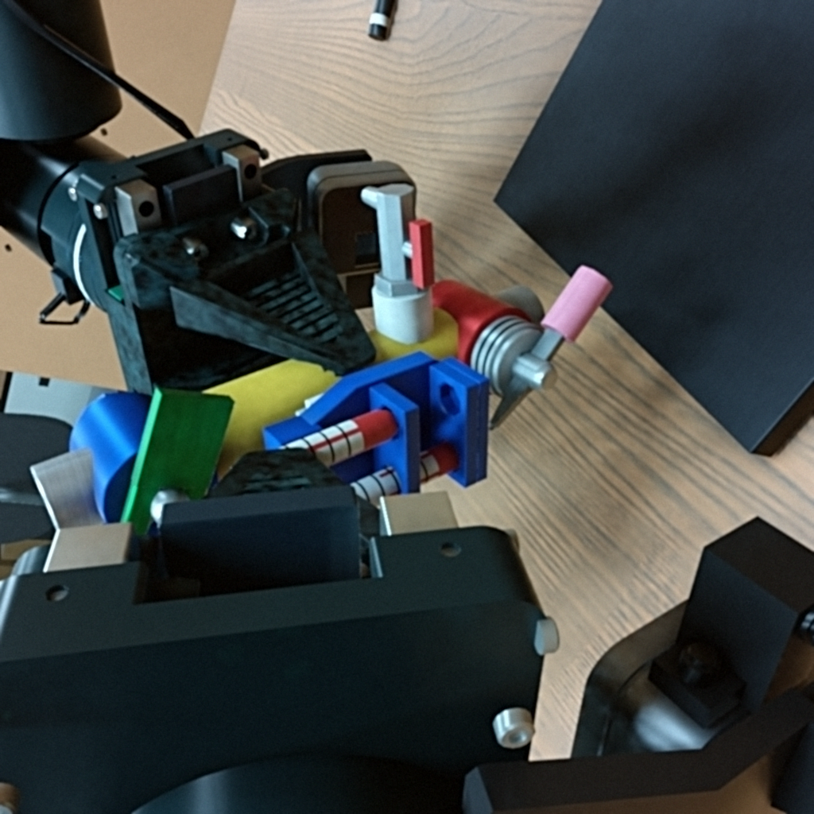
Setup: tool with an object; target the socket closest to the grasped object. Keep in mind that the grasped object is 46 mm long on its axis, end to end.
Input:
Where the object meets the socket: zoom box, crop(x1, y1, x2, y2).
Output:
crop(300, 350, 440, 490)
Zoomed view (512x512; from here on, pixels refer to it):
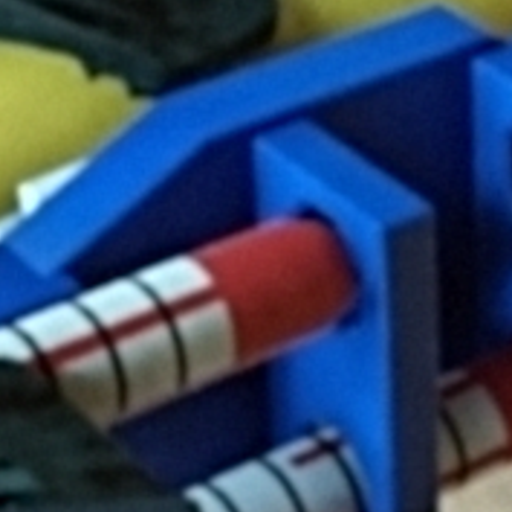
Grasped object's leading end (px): [331, 264]
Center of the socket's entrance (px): [323, 269]
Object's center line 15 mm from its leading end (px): [164, 332]
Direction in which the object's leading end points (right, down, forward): [0.79, -0.32, 0.52]

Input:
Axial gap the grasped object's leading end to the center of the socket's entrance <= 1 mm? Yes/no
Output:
Yes
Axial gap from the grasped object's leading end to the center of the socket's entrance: 1 mm
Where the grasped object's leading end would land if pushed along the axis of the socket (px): [339, 261]

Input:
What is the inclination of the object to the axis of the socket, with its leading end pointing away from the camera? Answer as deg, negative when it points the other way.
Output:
3

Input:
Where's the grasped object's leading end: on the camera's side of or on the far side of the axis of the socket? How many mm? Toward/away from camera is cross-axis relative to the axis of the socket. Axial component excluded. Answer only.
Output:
3 mm to the camera's side

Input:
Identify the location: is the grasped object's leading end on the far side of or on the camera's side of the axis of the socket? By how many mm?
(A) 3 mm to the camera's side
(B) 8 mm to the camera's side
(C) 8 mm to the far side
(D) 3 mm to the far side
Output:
A

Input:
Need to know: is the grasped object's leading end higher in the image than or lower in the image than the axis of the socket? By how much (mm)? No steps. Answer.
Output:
0 mm
